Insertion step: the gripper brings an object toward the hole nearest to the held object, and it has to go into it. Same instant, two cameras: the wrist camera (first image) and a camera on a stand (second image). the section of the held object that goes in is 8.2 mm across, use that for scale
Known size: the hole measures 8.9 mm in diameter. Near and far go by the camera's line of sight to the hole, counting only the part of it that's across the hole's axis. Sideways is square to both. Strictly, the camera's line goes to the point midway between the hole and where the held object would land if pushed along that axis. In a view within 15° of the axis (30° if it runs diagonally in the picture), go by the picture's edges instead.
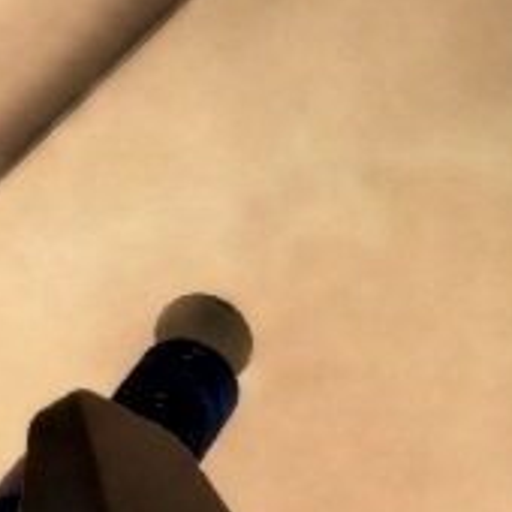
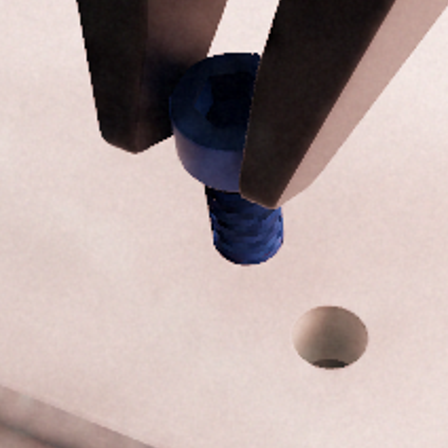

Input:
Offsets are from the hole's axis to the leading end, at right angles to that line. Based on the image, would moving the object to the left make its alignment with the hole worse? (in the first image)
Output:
No
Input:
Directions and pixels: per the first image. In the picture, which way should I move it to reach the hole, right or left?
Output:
left
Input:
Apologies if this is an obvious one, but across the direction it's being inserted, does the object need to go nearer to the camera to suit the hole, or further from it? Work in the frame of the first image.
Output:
further
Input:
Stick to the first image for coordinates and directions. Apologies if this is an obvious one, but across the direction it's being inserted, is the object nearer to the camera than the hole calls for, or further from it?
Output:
nearer
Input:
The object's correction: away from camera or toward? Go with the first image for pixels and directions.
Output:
Away from the camera.
